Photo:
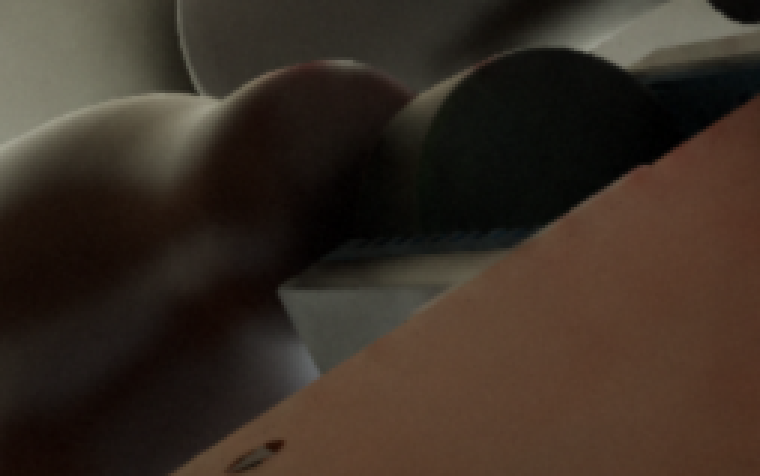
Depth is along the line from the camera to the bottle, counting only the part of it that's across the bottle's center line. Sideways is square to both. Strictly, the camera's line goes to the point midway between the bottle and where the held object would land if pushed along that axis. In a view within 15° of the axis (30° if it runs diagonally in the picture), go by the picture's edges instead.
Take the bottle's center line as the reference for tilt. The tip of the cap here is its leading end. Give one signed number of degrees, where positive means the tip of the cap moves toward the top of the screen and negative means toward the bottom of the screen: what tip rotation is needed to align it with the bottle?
-3
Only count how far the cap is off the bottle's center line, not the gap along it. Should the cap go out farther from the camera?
No
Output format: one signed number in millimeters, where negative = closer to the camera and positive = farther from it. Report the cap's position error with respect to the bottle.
8
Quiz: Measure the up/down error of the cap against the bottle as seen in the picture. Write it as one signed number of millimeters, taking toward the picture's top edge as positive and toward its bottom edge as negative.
-12 mm
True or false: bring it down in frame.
False
